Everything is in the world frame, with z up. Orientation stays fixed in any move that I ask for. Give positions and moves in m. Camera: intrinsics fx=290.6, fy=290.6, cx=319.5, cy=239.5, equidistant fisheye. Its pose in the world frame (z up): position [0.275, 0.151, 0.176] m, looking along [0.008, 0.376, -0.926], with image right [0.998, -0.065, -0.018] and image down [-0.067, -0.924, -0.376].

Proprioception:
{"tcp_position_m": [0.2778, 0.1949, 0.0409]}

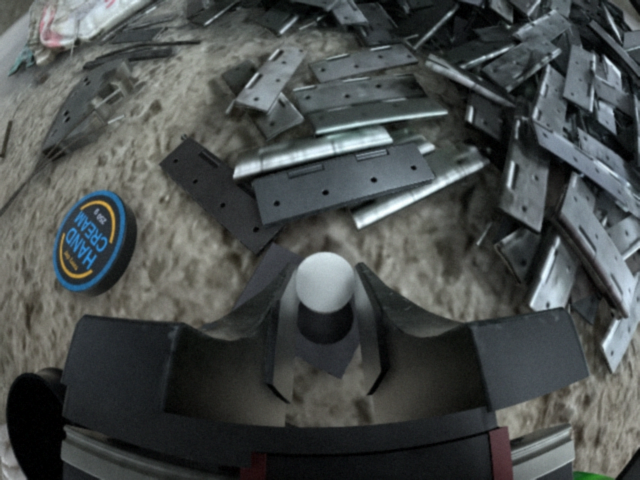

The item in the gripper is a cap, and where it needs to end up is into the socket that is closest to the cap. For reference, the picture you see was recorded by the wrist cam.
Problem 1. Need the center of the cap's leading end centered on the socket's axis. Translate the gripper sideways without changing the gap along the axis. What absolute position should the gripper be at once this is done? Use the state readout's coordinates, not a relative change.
[0.2764, 0.1802, 0.0409]
